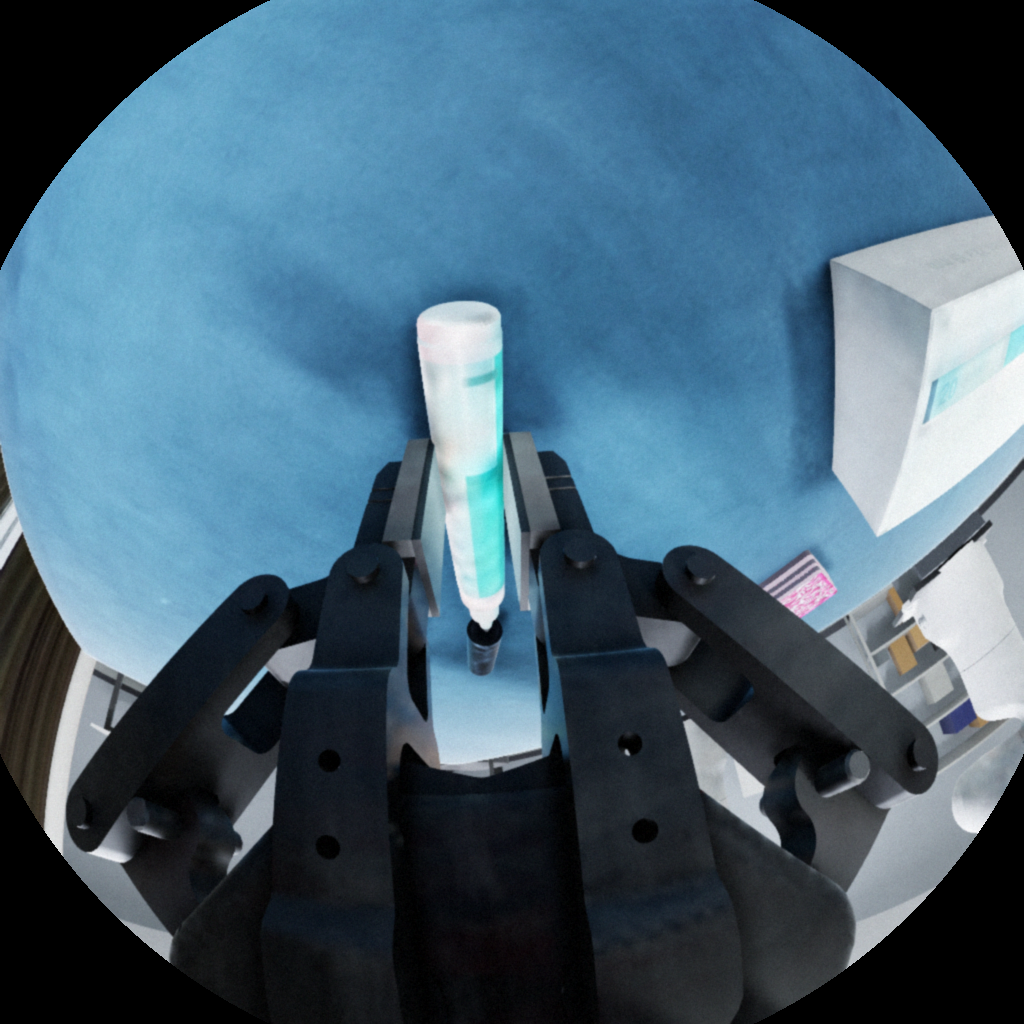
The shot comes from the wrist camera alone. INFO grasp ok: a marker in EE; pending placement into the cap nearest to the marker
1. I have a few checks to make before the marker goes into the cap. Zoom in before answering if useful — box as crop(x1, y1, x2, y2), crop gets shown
crop(440, 570, 540, 670)
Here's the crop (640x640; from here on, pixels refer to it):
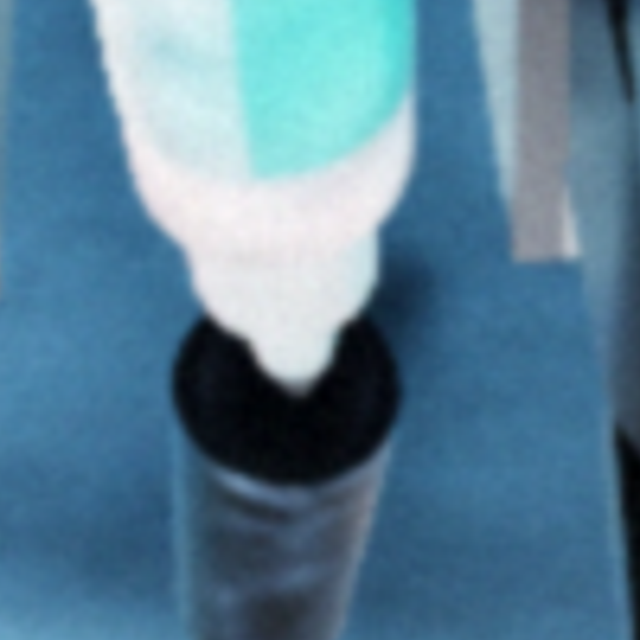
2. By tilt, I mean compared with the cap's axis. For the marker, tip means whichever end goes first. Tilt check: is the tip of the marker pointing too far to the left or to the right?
right
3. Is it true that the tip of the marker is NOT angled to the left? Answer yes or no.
yes
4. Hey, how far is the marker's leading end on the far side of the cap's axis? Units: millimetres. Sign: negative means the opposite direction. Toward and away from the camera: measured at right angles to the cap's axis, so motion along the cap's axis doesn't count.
-2.2
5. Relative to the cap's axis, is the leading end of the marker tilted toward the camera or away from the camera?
Away
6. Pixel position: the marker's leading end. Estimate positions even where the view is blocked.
[298, 383]
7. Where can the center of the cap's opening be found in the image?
[287, 383]
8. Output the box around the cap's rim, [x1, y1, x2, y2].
[199, 308, 375, 462]
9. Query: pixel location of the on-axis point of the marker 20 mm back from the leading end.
[282, 245]
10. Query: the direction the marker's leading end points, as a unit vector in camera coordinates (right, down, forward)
[-0.01, 0.68, 0.74]
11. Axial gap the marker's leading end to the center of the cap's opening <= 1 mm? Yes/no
No
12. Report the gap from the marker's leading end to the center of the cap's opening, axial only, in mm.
4.6
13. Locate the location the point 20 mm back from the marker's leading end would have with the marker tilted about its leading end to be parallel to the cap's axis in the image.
[316, 237]
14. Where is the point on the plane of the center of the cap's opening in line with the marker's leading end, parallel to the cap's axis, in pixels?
[294, 412]
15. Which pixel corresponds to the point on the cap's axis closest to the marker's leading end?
[290, 353]
